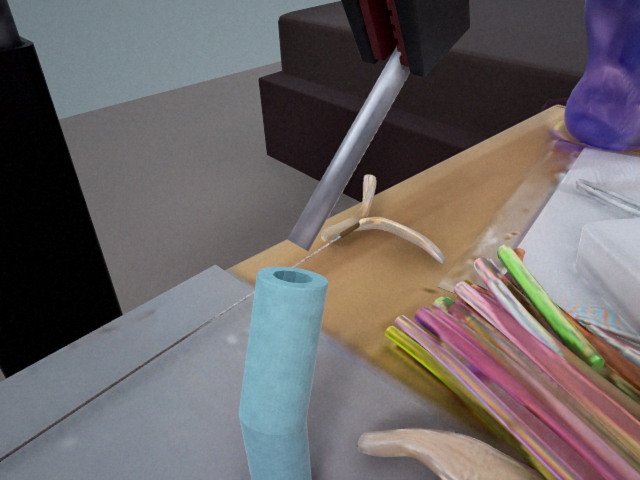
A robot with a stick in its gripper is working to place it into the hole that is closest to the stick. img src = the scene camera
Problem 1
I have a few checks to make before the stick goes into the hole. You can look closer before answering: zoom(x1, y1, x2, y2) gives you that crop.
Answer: zoom(220, 130, 400, 310)
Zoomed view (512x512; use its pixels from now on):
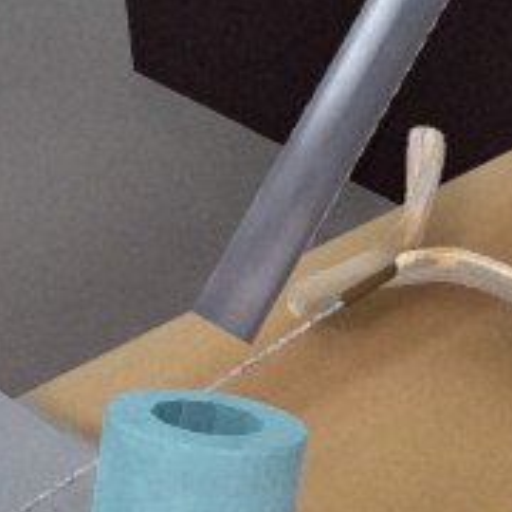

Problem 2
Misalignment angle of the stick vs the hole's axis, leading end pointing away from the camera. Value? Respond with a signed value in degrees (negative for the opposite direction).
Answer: -11

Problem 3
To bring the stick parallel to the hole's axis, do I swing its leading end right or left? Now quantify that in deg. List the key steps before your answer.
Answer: Leading end at x=221, y=329
30 mm back along its center line: x=371, y=63
If it were straight, that would be at x=265, y=21
The difference has a component of 113.2 px right
At about 10.4 px/mm, that's 113.2 / 10.4 = 10.9 mm
Its back end leans asin(10.9 / 30) = 21° that way, so its leading end points left
Answer: Right, 21 degrees

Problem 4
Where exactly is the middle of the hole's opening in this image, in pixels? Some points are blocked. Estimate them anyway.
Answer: x=207, y=417

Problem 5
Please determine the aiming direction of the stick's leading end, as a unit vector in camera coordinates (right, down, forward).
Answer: [-0.49, 0.87, -0.01]

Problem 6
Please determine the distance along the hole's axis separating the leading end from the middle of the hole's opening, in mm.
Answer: 9.1 mm

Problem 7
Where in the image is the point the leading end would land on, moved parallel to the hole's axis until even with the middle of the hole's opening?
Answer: x=208, y=418
